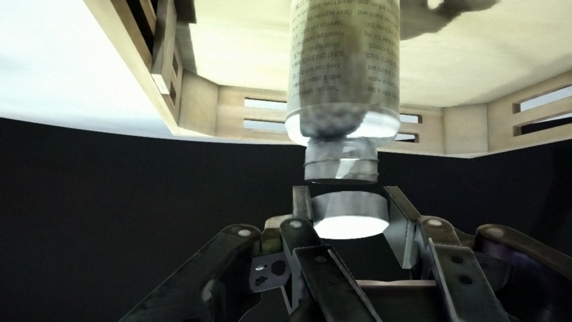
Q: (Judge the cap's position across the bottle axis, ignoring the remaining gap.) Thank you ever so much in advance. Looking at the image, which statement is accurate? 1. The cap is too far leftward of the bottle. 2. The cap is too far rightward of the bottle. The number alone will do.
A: 2
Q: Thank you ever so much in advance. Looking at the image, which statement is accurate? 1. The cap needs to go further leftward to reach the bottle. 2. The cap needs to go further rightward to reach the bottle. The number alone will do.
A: 1
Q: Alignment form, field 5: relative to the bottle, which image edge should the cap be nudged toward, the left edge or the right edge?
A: Left edge
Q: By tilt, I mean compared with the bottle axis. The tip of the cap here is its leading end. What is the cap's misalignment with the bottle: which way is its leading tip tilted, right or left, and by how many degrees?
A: Left, 5 degrees
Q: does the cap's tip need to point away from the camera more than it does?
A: no
